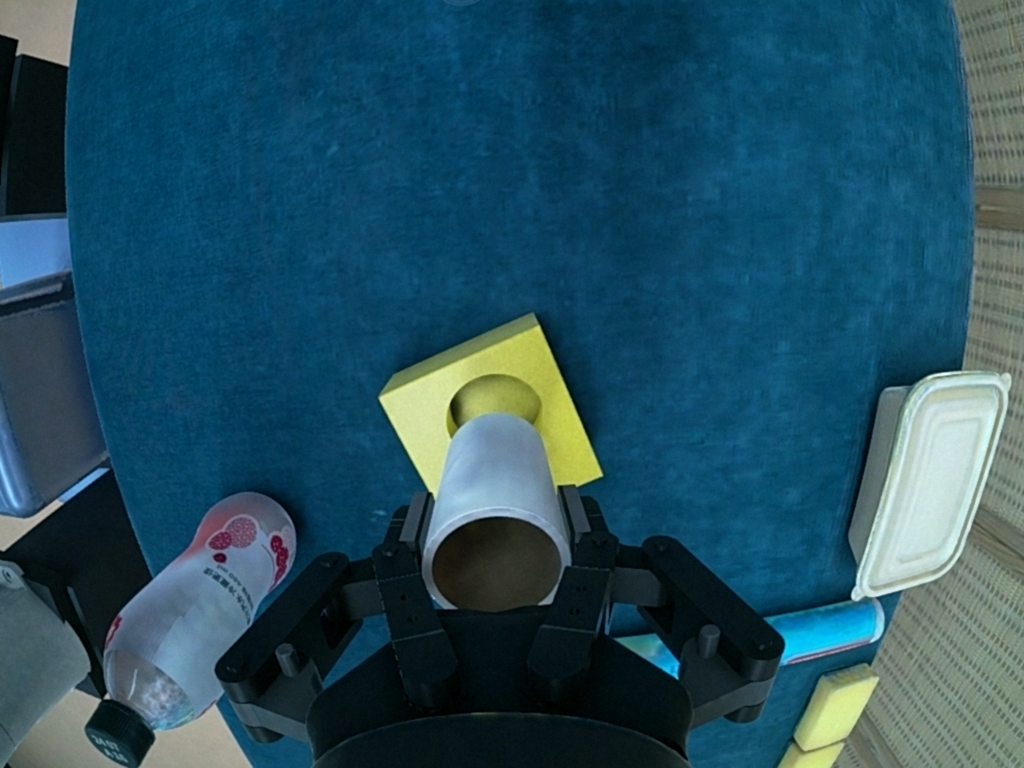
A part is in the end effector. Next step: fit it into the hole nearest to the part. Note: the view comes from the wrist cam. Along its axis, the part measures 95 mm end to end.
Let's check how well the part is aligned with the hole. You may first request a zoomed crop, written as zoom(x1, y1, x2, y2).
zoom(260, 290, 650, 680)
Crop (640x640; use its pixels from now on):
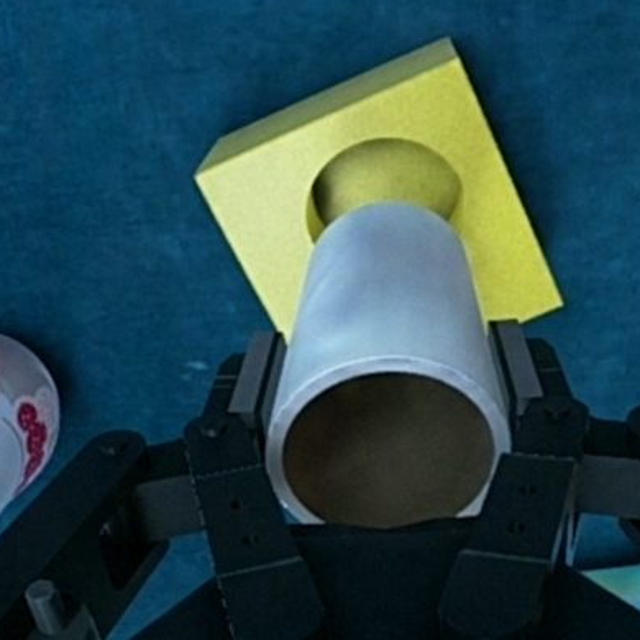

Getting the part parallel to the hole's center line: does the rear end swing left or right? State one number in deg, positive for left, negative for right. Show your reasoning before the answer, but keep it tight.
Leading end at [387, 275]
50 mm back along its center line: [387, 353]
If it were straight, that would be at [388, 361]
The difference has a component of 0.5 px left
At about 4.19 px/mm, that's 0.5 / 4.19 = 0.1 mm
Its rear end leans asin(0.1 / 50) = 0° that way
Final answer: 0

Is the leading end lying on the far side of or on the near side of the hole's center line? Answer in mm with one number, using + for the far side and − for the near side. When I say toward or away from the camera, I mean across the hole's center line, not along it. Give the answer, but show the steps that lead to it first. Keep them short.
Leading end at [387, 275], hole at [385, 212]
Gap along the axis ≈ 29.9 mm
Pushed straight in, it lands at [387, 237]
Its miss has a component of 24.8 px to the far side
Scale that way ≈ 2.88 px/mm
Offset = 24.8 / 2.88 = 8.6 mm
Final answer: 8.6

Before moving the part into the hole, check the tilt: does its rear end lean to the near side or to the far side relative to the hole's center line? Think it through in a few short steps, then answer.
If it were straight, the part would be seen about 24° from end-on
It's seen about 22° from end-on
Its rear end leans 24 - 22 = 2° to the near side, so its leading end points to the far side
Final answer: Near side

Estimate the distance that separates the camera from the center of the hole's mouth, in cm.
27.5 cm

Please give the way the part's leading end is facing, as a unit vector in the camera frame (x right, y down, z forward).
[-0.03, -0.24, 0.97]
